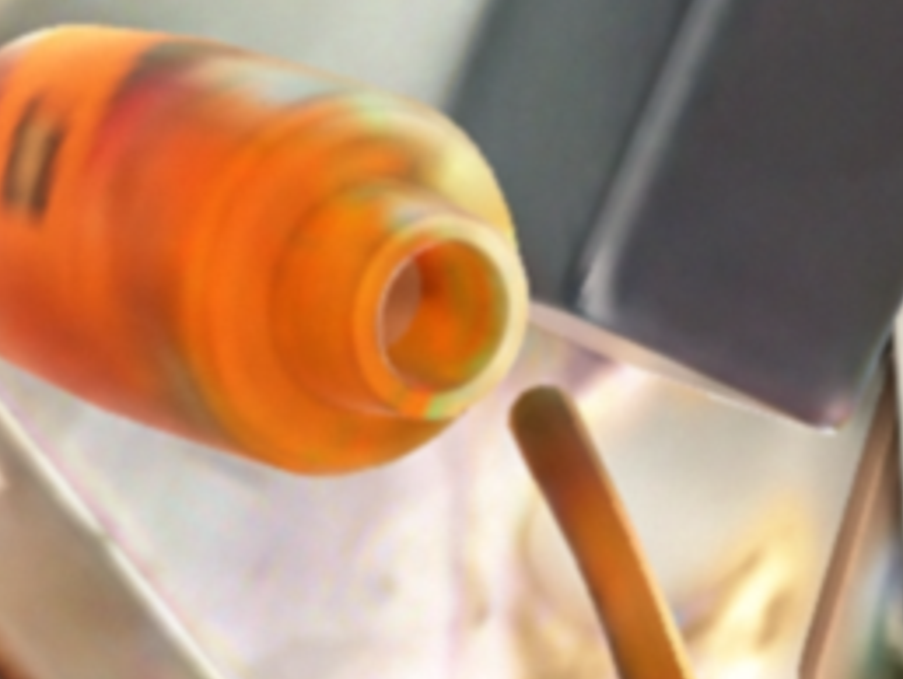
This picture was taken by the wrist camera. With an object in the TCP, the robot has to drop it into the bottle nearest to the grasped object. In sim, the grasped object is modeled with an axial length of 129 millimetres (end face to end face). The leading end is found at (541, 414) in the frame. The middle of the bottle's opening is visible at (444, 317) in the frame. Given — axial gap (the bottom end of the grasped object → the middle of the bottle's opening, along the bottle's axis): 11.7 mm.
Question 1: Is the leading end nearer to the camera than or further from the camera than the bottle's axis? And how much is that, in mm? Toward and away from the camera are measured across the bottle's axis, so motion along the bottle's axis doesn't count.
further, 6.7 mm
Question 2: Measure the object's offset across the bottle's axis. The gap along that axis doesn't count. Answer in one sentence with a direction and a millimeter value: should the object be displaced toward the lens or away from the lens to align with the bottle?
It should be displaced 6.7 mm toward the lens.
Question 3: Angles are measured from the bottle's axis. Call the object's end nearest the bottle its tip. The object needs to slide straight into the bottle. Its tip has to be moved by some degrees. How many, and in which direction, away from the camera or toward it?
17 degrees, toward the camera.
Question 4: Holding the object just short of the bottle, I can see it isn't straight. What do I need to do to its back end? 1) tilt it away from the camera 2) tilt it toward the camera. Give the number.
1
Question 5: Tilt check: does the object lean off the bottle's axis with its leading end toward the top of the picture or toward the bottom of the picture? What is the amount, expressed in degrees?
up, 20 degrees
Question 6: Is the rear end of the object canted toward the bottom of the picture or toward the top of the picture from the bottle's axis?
down
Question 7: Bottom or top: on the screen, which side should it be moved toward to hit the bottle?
top
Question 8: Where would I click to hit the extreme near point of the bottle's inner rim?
(383, 296)
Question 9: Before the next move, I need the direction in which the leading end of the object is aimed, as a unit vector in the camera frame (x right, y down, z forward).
[-0.05, -0.50, 0.86]
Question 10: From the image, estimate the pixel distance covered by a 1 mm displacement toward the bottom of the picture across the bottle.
10.3
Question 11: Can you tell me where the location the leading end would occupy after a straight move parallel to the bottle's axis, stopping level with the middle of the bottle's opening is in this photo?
(478, 391)
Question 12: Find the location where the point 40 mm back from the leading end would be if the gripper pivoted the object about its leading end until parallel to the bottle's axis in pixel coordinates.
(811, 511)
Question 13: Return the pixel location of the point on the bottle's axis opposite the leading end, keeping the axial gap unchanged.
(507, 337)
